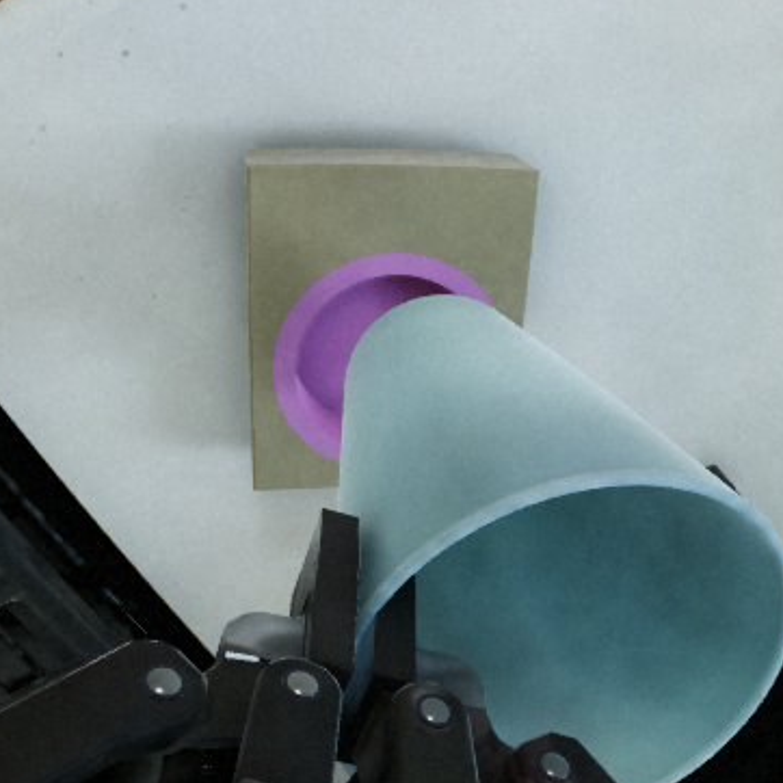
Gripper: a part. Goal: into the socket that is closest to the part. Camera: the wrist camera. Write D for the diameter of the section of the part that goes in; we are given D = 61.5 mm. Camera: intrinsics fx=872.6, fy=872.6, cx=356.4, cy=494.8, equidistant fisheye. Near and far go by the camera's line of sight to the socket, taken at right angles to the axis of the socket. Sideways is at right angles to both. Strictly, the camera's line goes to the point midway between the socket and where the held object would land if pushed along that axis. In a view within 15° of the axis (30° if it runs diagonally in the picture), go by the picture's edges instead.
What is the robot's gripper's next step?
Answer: Shift the part 11.2 mm left and 9.1 mm away from the camera. Then push it straight in.
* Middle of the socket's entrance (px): [392, 367]
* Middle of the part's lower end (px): [436, 380]
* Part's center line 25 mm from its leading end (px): [454, 418]
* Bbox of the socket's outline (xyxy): [294, 274, 485, 452]
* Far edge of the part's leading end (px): [468, 450]
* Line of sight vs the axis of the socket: 25.5 degrees
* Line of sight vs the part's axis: 27.6 degrees
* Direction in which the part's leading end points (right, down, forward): [-0.12, -0.53, 0.84]
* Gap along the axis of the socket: 39.9 mm
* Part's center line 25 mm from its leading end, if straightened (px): [455, 417]
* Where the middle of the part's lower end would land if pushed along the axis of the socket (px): [411, 331]
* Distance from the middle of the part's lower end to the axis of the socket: 14.4 mm
